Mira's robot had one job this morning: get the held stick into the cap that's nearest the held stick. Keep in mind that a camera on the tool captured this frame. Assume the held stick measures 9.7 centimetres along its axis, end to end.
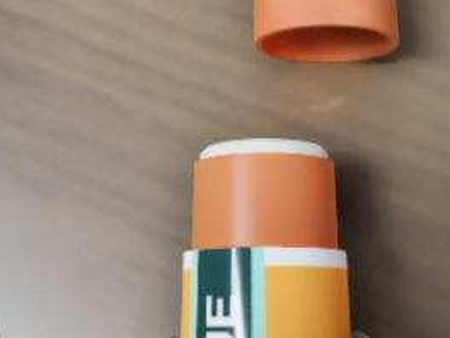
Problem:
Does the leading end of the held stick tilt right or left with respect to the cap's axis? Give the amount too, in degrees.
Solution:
1° left

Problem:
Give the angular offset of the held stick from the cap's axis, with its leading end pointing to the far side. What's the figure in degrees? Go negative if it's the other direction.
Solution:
1

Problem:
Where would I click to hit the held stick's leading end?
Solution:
(263,149)

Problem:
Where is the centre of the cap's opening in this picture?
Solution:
(326,45)

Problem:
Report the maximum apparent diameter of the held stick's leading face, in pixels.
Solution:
127

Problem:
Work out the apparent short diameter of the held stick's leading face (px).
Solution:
23

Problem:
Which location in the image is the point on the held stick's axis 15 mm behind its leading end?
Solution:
(264,241)

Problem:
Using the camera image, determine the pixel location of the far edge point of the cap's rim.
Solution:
(324,62)

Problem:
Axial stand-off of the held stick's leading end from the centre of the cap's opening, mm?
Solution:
18.8 mm

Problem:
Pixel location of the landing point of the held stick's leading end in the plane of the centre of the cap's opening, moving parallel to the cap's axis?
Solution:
(264,45)
